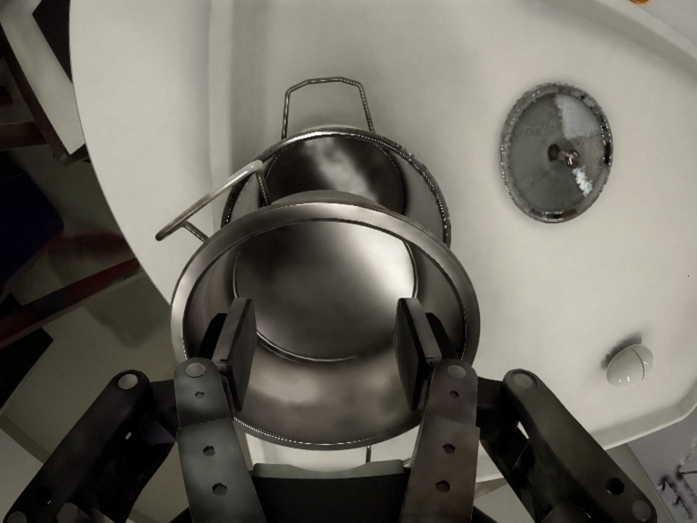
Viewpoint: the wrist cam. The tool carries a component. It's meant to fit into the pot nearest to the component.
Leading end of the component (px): (324, 288)
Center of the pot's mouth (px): (336, 249)
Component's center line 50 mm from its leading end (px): (324, 370)
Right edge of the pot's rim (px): (444, 246)
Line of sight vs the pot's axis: 24 deg
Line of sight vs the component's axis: 30 deg
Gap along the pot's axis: 2.8 mm
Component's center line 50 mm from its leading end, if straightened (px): (325, 372)
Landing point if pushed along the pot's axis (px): (324, 285)
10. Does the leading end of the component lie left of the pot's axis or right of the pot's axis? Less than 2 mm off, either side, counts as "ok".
Left
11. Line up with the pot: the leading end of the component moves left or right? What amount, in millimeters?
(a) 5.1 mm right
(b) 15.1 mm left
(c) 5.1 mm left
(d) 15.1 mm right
a
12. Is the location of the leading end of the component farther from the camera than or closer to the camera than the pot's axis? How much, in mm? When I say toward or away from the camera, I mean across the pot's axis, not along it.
Farther, 16.4 mm
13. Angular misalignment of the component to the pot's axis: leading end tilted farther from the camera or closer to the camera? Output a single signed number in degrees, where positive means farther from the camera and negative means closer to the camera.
1
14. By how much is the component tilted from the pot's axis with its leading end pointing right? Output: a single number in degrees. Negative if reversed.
0
